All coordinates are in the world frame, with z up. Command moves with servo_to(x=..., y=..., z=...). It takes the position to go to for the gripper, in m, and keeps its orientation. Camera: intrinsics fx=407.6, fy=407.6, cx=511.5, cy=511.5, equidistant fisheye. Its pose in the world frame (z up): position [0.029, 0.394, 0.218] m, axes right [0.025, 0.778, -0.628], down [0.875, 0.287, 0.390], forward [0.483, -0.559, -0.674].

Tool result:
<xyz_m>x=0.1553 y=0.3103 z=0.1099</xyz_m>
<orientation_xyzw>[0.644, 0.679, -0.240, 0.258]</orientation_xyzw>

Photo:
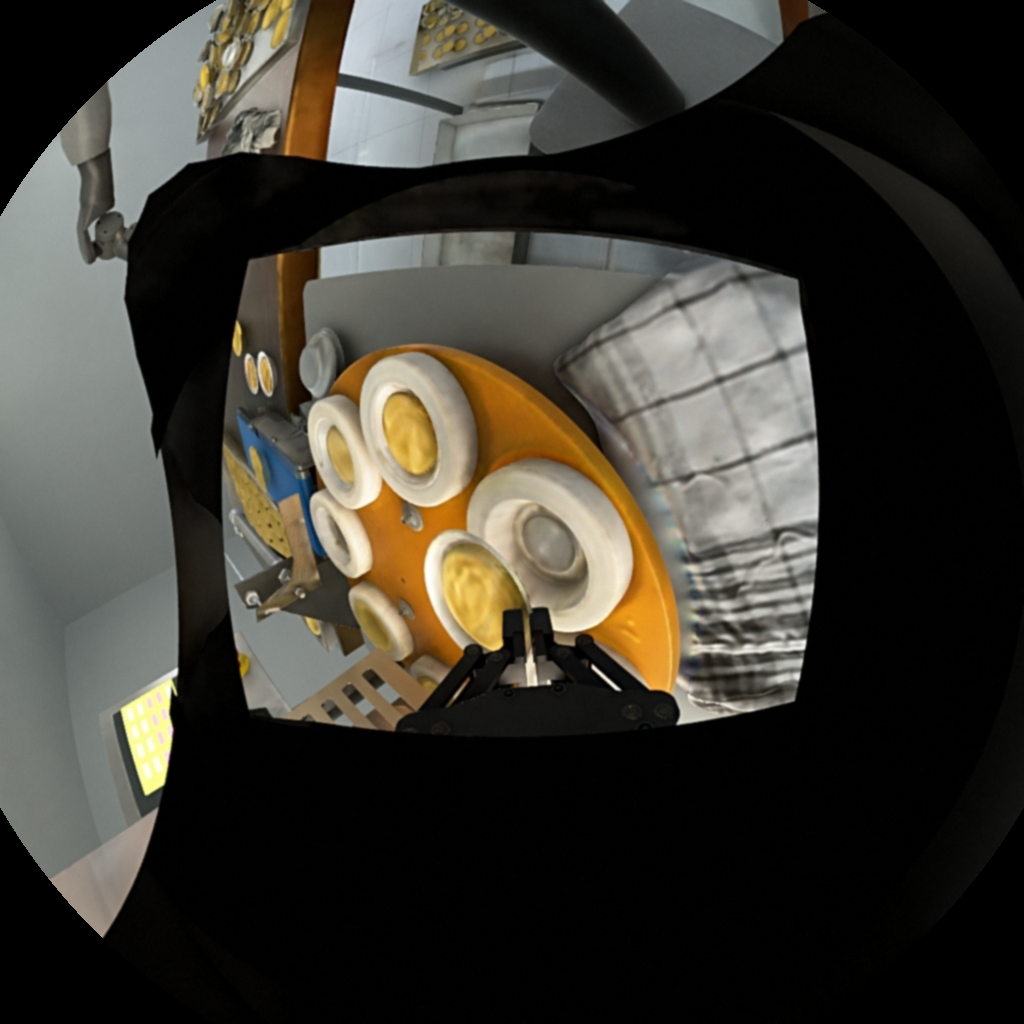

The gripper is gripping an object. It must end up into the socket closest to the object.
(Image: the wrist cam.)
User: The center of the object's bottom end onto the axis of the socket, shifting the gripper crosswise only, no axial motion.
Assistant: servo_to(x=0.1545, y=0.3098, z=0.1099)

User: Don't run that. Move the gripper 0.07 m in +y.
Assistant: servo_to(x=0.1553, y=0.3803, z=0.1099)
